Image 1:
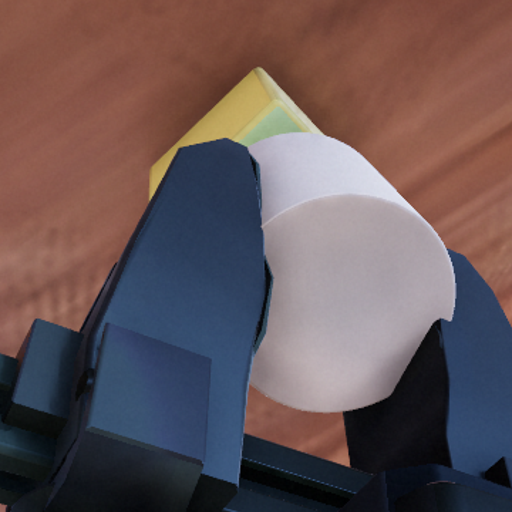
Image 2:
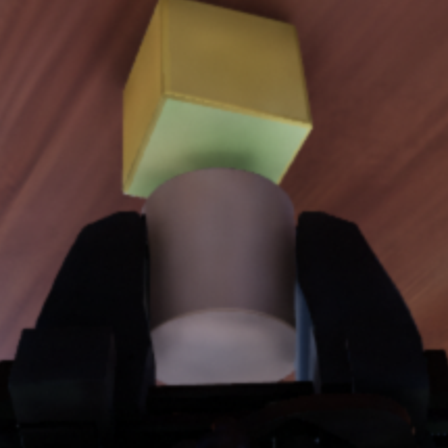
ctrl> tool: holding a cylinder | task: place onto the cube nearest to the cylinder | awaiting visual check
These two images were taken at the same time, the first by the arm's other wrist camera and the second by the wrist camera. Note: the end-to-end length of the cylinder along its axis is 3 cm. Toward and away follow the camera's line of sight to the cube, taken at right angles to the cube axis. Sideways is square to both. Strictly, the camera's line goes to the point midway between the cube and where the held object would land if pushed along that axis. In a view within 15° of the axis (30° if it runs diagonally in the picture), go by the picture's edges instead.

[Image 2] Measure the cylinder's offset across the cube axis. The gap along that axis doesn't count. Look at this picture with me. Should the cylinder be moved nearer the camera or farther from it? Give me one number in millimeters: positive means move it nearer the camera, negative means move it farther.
+3.7 mm
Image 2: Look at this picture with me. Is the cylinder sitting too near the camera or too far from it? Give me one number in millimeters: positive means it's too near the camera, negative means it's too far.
-3.7 mm
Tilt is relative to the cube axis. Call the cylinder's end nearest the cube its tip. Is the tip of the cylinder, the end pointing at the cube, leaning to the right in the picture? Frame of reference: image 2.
Yes
